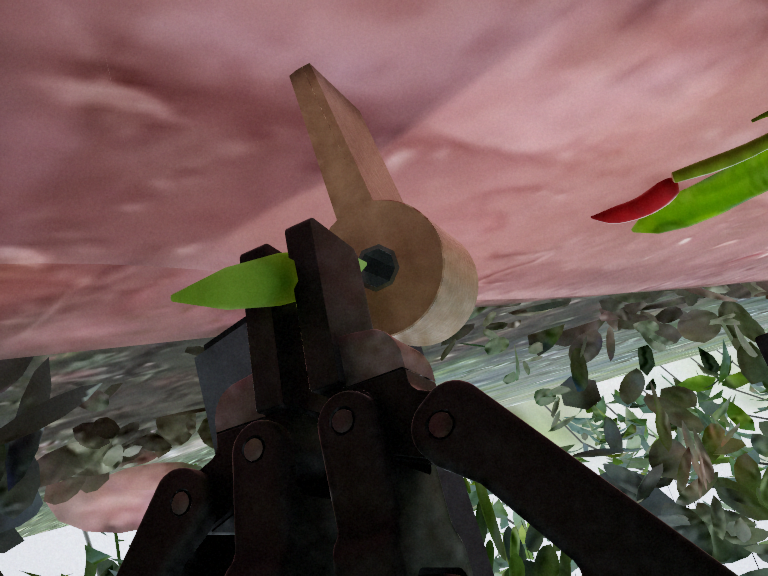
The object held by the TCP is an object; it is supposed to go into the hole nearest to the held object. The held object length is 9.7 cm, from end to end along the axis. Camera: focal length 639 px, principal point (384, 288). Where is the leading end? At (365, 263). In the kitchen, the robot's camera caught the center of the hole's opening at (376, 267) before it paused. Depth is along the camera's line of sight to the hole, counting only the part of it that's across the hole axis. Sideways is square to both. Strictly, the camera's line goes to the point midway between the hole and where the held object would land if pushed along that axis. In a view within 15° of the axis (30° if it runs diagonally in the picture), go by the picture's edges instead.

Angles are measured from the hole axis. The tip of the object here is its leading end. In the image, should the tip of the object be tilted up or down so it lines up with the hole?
down
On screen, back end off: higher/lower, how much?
Lower, 10°
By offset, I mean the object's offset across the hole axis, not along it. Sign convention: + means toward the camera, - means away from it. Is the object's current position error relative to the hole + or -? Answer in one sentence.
The error is -.
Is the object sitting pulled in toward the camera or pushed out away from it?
Pushed out away from the camera, 1.8 mm.
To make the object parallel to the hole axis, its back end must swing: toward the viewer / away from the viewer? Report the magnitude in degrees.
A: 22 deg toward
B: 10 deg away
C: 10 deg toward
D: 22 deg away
B
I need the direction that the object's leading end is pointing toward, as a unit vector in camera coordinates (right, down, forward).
[0.29, -0.10, 0.95]
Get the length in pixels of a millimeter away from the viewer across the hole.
3.0
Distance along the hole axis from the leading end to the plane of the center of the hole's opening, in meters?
0.0043 m
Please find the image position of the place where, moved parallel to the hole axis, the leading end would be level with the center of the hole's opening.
(371, 266)
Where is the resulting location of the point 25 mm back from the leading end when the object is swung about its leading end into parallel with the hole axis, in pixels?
(327, 247)
